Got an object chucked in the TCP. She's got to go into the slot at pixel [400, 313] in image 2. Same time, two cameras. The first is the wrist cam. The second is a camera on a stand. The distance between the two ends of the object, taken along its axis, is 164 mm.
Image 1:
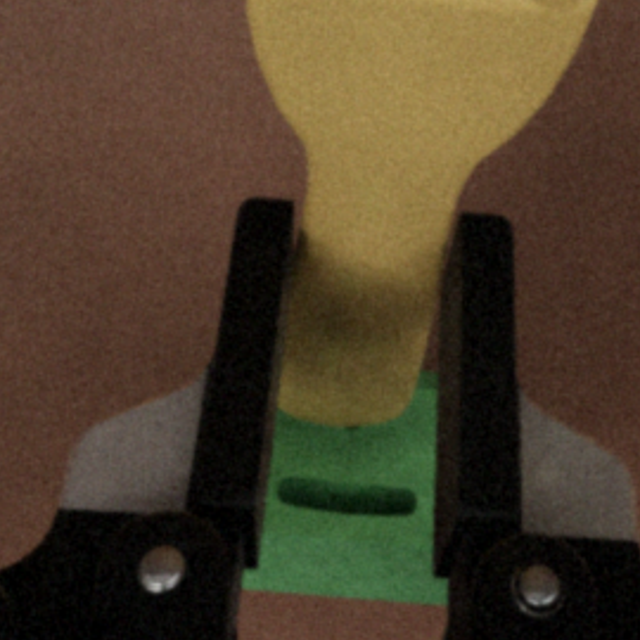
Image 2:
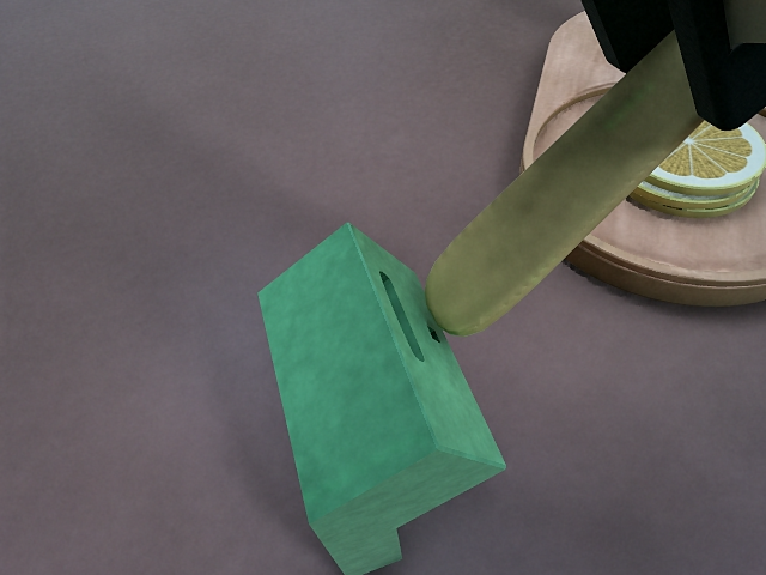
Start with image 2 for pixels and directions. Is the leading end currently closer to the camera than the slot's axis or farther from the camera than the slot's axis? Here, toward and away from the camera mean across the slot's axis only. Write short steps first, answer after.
Image 2: leading end at (433, 317), slot at (400, 313)
Image 1: leading end at (336, 417), slot at (347, 498)
Let g be the gap along the axis, d the offset away from image 2's camera, and s the offset downward in image 2
s ≈ 5.1 mm
In image 2 it looks 6.2 mm out along the axis: 0.95 g + 0.3 d - 0.01 s = 6.2
In image 1 it looks -7.4 mm across the axis (right is positive): -0.77 d + 0.63 s = -7.4
Solving: g = 2.2 mm, d = 13.8 mm
Answer: Farther
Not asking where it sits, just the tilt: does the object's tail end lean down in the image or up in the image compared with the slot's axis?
Up
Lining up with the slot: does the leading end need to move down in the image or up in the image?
Up
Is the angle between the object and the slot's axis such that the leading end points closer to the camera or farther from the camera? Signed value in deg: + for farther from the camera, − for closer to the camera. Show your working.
If it were straight, the object would be seen about 75° from end-on
It's seen about 68° from end-on
Its tail end leans 75 - 68 = 7° closer to the camera, so its leading end points farther from the camera
Answer: 7
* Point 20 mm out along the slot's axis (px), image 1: (365, 453)
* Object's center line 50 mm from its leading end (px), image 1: (356, 330)
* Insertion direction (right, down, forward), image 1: [-0.22, 0.61, 0.76]
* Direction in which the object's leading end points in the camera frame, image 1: [-0.15, 0.46, 0.88]
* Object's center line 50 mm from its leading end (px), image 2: (593, 162)
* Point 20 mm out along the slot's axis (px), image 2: (473, 262)
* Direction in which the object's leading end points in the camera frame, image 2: [-0.63, 0.67, 0.39]
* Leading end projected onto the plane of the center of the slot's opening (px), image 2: (426, 321)
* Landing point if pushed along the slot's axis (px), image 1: (335, 422)
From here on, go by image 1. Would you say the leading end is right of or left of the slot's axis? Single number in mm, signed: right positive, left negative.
-6.8
